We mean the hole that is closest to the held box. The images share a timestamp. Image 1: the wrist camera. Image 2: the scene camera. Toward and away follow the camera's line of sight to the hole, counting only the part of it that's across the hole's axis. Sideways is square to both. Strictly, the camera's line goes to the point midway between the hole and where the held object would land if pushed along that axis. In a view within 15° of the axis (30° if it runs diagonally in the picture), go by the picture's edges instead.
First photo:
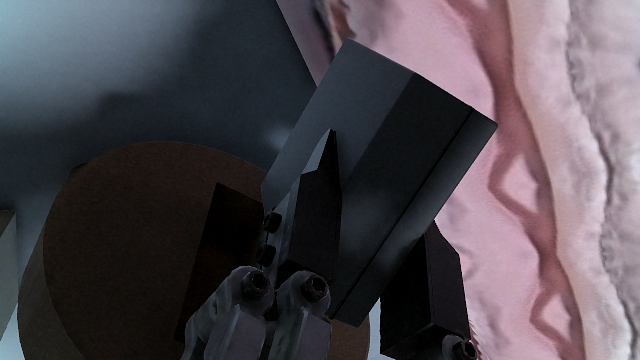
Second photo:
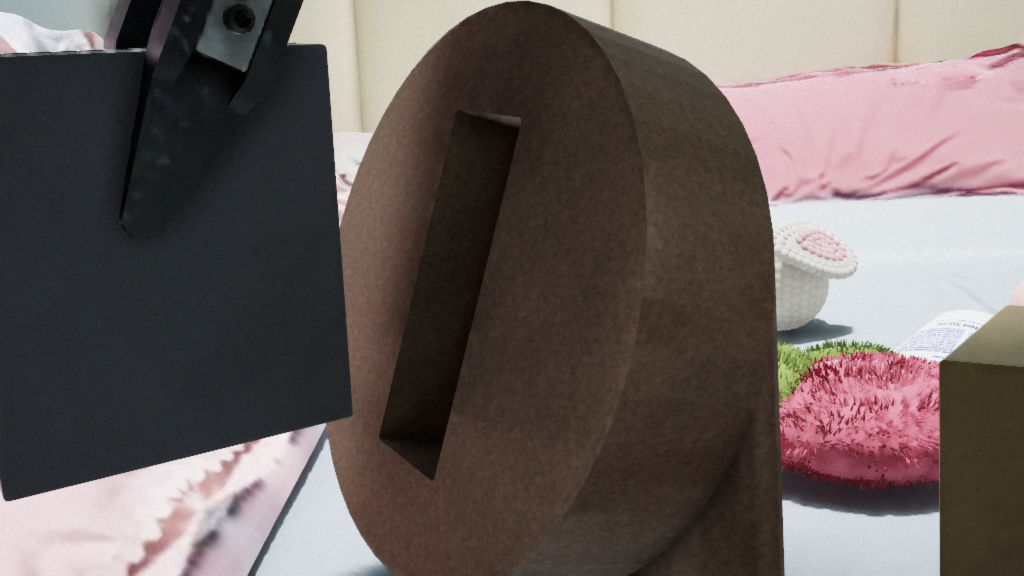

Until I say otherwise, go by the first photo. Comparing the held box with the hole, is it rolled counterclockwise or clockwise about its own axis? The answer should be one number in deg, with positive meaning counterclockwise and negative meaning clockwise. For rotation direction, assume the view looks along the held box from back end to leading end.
0

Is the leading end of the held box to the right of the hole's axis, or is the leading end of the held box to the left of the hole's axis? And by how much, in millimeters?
15.3 mm right

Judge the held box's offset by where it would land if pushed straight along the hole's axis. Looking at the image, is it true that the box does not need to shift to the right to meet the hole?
Yes

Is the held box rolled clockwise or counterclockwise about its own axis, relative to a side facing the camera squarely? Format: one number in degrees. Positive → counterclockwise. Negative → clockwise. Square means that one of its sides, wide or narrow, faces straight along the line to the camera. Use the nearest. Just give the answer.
21

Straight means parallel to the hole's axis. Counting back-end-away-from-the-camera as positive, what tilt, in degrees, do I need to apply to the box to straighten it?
-17 degrees

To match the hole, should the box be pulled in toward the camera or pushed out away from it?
Pushed out

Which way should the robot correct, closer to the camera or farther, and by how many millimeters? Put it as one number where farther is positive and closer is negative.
+0.6 mm
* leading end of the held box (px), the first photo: (300, 245)
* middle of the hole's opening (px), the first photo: (232, 261)
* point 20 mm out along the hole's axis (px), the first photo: (257, 229)
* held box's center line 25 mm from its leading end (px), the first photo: (336, 187)
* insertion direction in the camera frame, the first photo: [-0.54, 0.66, 0.51]
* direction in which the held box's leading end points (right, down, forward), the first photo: [-0.51, 0.83, 0.24]
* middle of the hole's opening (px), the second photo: (445, 288)
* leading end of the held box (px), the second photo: (317, 229)
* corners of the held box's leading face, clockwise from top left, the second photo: (279, 41), (328, 43), (355, 417), (307, 381)
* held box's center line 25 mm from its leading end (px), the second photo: (204, 244)
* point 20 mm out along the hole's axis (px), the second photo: (366, 275)
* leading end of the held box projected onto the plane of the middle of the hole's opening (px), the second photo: (424, 250)
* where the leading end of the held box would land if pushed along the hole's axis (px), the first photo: (262, 288)

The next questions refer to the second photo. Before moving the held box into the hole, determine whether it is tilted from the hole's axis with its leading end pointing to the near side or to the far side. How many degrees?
1 deg to the near side

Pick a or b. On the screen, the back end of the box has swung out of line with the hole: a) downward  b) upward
a

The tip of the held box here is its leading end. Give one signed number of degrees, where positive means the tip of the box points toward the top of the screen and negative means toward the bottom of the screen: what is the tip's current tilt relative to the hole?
18
